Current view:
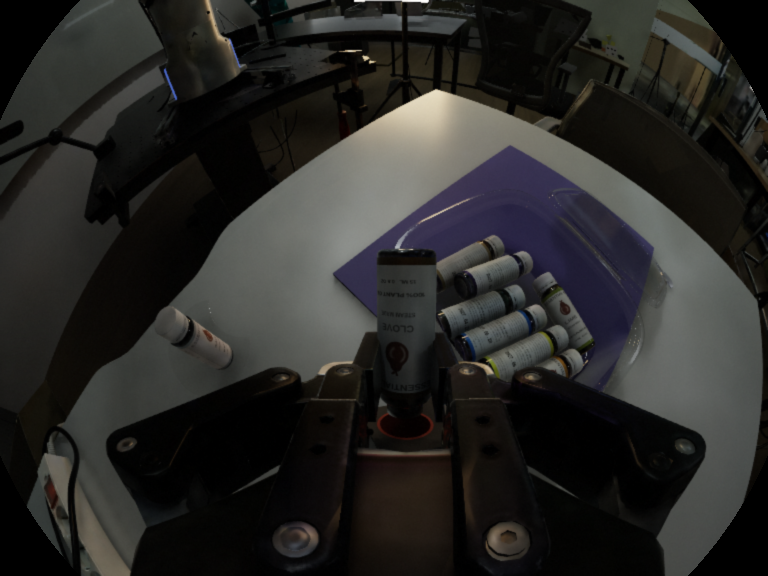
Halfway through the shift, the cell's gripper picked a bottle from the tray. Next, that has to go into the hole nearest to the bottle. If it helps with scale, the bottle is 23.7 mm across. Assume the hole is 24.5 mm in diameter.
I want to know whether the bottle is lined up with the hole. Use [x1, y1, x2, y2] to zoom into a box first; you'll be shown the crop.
[240, 140, 590, 490]
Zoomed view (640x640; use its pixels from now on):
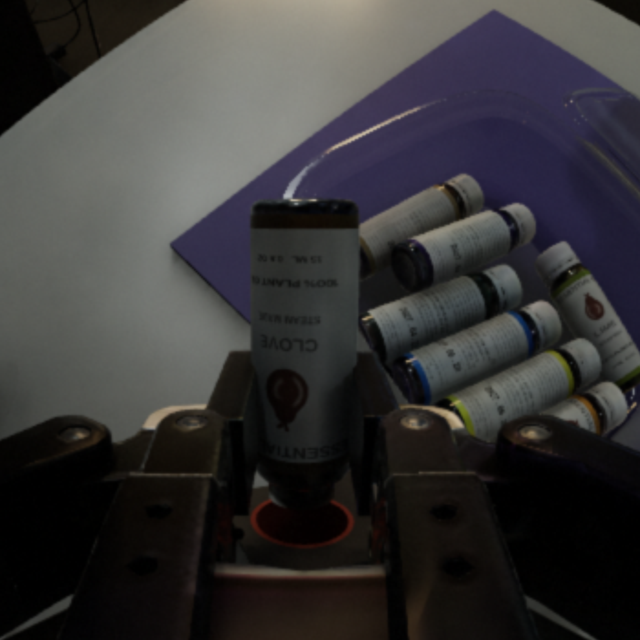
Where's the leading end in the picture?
x=301, y=493
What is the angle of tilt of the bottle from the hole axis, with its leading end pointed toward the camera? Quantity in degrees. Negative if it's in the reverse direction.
-0.7
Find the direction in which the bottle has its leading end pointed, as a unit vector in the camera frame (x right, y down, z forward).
[0.00, 0.99, 0.10]
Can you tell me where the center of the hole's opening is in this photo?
x=302, y=519
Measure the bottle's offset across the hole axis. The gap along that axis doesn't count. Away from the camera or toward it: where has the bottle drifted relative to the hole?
Toward it
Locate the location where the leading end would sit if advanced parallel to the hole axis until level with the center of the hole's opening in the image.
x=299, y=534
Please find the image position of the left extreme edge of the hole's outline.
x=256, y=516
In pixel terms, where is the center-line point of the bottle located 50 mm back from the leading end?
x=304, y=291
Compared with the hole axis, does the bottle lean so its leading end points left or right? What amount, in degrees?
right, 1.2°
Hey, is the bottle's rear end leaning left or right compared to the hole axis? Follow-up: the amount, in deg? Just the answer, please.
left, 1.2°
